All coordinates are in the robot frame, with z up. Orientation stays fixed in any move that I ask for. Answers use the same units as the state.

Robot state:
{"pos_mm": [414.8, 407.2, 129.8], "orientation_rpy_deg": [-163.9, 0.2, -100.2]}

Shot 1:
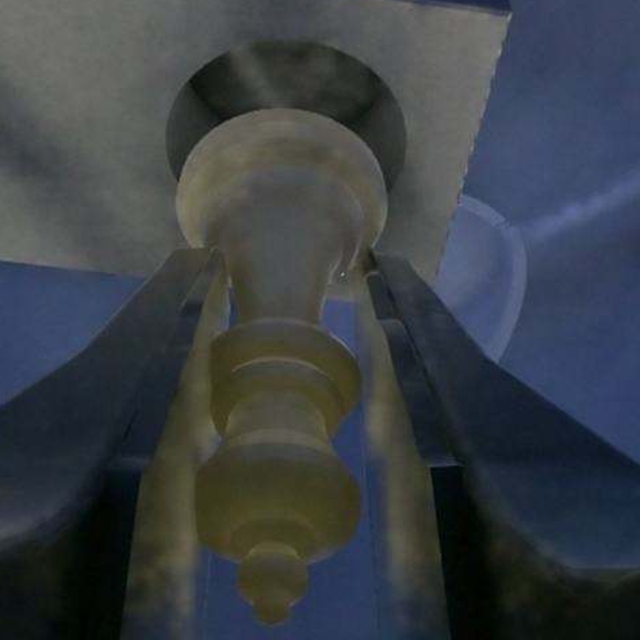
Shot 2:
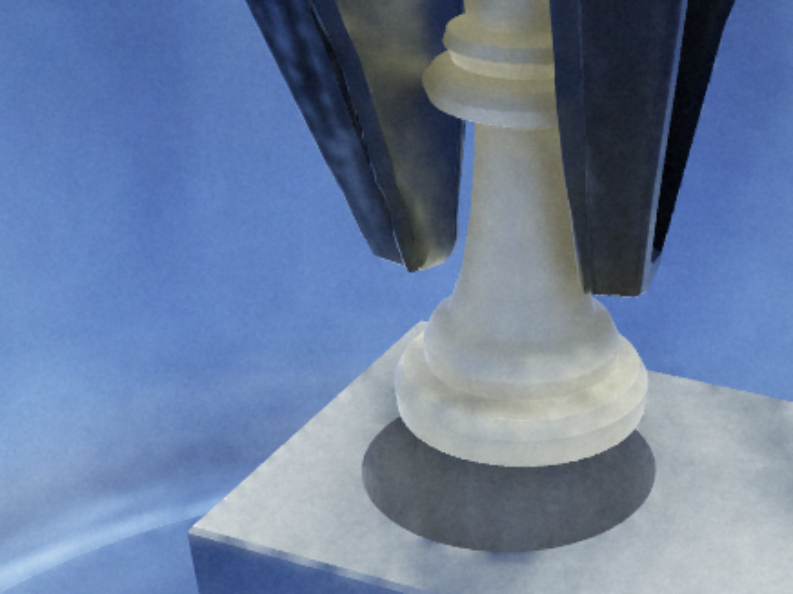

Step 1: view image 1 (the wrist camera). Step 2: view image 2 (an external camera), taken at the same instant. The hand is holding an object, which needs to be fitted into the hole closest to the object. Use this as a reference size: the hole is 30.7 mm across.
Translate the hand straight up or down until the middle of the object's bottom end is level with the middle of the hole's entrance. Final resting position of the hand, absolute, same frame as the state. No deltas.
[414.8, 407.2, 124.1]
